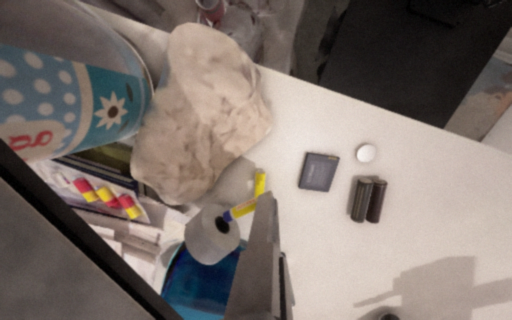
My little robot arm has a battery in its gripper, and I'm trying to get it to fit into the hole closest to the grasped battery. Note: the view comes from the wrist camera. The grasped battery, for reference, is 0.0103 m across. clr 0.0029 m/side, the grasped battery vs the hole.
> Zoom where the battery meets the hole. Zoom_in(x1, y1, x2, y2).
zoom_in(170, 180, 270, 280)
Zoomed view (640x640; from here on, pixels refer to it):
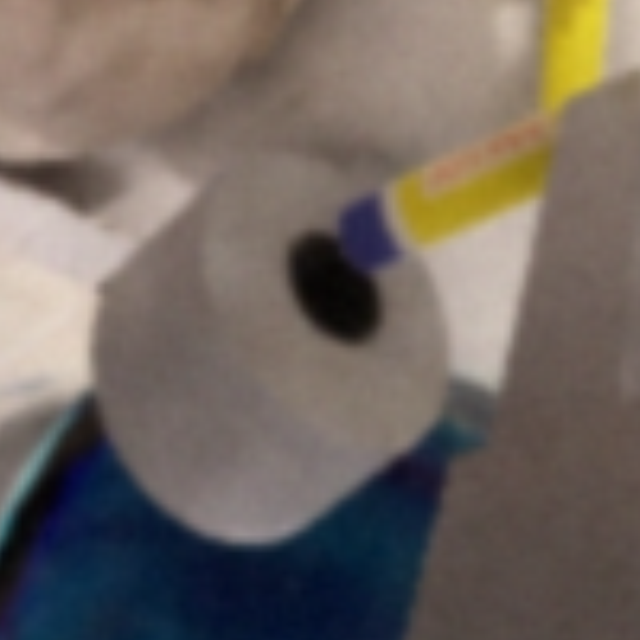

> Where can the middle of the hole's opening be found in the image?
[336, 286]

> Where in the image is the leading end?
[346, 243]

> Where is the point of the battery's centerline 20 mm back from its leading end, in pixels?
[468, 188]

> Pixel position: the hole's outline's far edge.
[361, 264]

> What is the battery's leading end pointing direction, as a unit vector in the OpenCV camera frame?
[-0.89, 0.44, 0.13]

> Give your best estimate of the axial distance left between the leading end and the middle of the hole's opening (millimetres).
6.7

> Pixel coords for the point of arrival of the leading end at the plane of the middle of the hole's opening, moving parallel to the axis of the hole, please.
[315, 270]

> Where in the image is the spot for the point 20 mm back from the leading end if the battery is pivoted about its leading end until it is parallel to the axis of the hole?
[442, 162]

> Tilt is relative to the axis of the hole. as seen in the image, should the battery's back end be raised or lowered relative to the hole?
it should be raised.

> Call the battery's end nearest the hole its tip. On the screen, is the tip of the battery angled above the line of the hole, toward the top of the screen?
Yes

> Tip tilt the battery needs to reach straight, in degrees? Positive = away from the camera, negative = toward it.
+8°

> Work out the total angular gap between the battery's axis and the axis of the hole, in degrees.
17

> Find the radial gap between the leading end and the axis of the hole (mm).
4.0
